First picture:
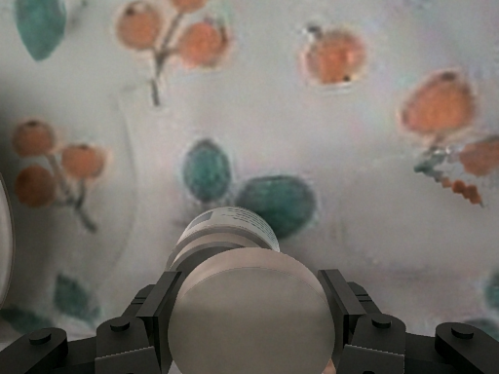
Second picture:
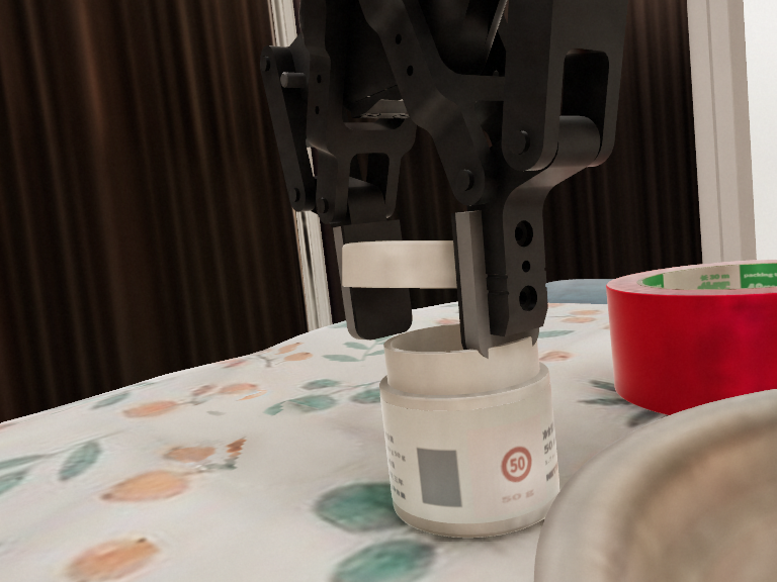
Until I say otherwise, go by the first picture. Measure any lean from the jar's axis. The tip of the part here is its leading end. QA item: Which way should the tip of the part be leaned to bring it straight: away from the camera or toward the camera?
The tip should be leaned 8° away from the camera.
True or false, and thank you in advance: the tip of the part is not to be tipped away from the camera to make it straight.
False
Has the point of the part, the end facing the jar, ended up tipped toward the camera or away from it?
Toward the camera
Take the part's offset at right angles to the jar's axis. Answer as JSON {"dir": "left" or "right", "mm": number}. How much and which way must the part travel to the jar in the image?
{"dir": "left", "mm": 11}
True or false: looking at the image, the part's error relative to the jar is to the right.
True
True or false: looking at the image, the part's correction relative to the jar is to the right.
False
